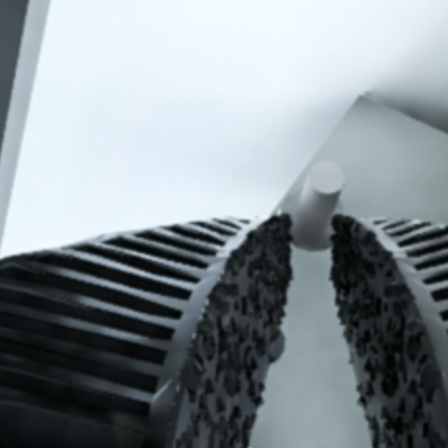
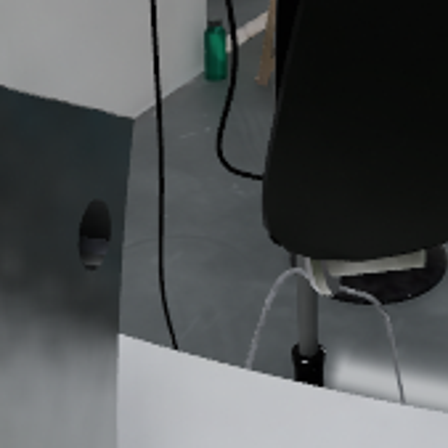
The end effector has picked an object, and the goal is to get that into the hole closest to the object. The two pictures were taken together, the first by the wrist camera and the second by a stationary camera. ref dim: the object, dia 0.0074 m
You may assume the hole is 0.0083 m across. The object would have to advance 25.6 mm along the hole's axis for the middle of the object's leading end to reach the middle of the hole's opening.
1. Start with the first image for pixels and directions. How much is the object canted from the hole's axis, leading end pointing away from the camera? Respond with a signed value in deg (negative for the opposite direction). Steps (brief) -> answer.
If it were straight, the object would be seen about 42° from end-on
It's seen about 28° from end-on
Its rear end leans 42 - 28 = 14° nearer to the camera, so its leading end points further from the camera
Answer: +14
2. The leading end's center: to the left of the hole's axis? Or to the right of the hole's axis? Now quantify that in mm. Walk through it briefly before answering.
Leading end at (310, 225), hole at (252, 340)
Gap along the axis ≈ 25.6 mm
Pushed straight in, it lands at (280, 360)
Its miss has a component of 30.9 px to the right
Scale that way ≈ 8.07 px/mm
Offset = 30.9 / 8.07 = 3.8 mm
Answer: Right, 3.8 mm
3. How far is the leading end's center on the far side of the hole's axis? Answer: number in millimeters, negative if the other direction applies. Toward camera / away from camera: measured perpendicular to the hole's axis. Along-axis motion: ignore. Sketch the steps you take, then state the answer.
The first image: leading end at (310, 225), hole at (252, 340)
The second image: leading end at (311, 259), hole at (95, 234)
Let g be the gap along the axis, d the offset away from the first image's camera, and s the offset to the right in the first image
s ≈ 3.8 mm
In the first image it looks 13.3 mm out along the axis: 0.59 g + 0.81 d - 0.02 s = 13.3
In the second image it looks 21.0 mm out along the axis: 0.9 g + 0.19 d - 0.4 s = 21.0
Solving: g = 25.4 mm, d = -2.0 mm
Answer: -2.0
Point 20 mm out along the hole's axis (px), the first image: (273, 236)
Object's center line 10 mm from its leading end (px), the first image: (325, 181)
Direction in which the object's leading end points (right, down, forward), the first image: [-0.17, 0.51, 0.85]
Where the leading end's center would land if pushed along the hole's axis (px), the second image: (78, 229)
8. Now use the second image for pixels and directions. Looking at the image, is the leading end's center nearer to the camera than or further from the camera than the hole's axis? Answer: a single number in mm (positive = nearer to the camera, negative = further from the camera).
+4.4
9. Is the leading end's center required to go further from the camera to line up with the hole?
Yes
